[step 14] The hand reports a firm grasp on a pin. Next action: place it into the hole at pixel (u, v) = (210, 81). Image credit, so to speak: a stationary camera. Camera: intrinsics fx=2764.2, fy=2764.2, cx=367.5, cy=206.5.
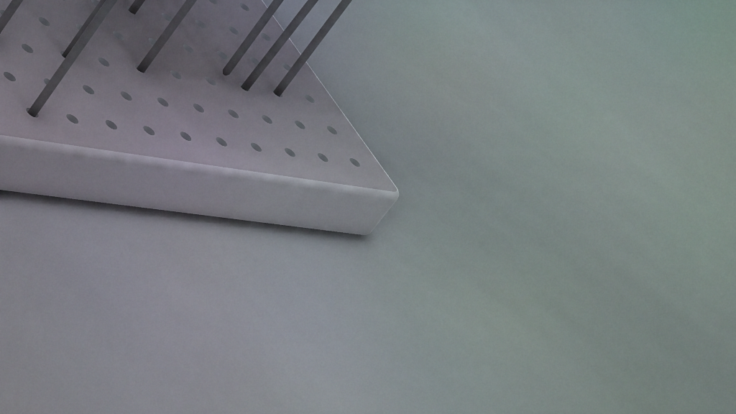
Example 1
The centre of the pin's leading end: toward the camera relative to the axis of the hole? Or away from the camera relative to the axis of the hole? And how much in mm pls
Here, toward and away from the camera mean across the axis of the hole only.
Away, 5.4 mm

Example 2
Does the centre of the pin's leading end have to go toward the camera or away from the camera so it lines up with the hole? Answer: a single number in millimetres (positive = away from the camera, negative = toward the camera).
-5.4

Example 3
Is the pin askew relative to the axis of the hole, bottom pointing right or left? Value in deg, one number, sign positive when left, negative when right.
-1
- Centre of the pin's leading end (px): x=224, y=74
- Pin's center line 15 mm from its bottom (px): x=264, y=18
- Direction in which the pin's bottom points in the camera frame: [-0.56, 0.72, 0.41]

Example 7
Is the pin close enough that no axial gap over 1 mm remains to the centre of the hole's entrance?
Yes
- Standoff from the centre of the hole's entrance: 0.6 mm
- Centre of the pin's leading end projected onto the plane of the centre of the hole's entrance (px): x=222, y=76
